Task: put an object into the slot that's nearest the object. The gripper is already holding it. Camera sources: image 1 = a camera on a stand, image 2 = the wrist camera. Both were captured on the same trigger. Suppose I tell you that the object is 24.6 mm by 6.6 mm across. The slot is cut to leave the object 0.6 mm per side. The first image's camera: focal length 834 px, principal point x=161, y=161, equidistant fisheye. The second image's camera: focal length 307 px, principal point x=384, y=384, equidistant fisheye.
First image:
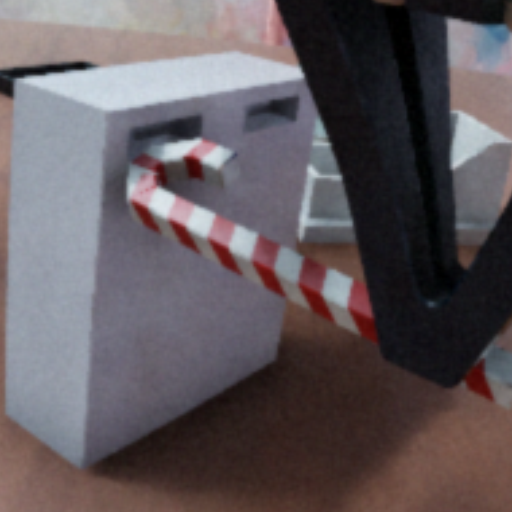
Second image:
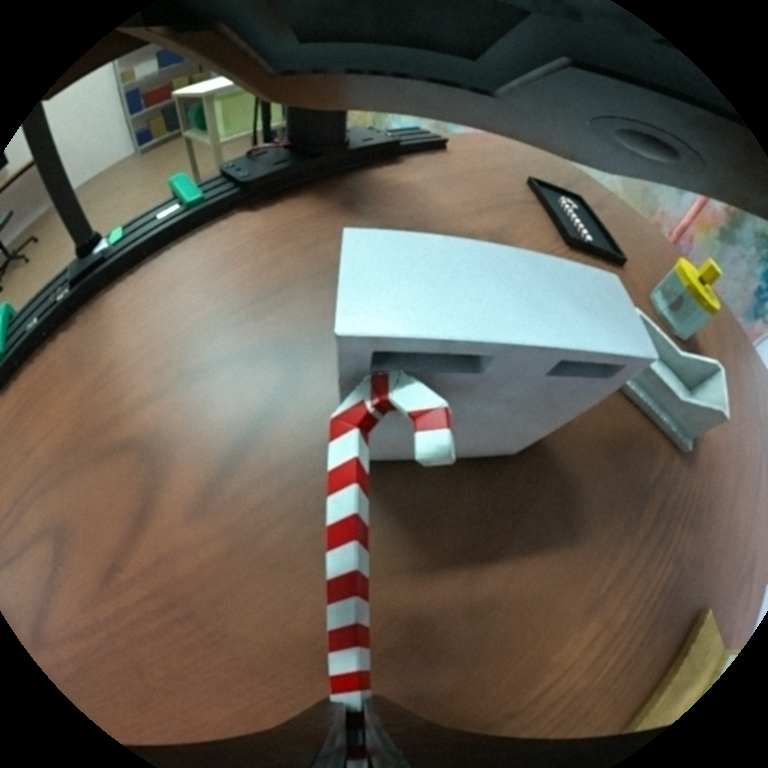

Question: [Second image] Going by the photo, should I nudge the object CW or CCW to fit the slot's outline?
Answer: Nudge it 25° CW.

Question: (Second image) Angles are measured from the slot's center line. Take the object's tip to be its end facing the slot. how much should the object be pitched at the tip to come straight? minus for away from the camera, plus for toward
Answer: -2°

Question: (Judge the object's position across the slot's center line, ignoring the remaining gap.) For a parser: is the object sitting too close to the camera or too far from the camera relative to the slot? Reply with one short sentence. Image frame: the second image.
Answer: It is too far from the camera.

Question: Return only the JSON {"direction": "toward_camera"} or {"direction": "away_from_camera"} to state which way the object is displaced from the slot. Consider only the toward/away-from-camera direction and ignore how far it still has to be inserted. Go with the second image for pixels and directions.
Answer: {"direction": "away_from_camera"}

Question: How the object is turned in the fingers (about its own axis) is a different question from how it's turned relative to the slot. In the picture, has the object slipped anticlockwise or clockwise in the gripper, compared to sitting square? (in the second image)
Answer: anticlockwise

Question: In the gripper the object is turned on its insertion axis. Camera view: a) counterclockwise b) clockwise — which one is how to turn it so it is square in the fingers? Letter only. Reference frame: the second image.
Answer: b

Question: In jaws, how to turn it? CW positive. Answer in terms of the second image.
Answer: +25°

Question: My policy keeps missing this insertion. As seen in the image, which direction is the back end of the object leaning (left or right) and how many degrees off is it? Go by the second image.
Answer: Left, 2 degrees

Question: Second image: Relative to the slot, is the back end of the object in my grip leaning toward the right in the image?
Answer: No

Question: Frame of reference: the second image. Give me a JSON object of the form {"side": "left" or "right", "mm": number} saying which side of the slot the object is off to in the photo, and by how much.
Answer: {"side": "left", "mm": 10}

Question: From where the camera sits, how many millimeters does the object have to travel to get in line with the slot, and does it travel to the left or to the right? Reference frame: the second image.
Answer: 10 mm, to the right
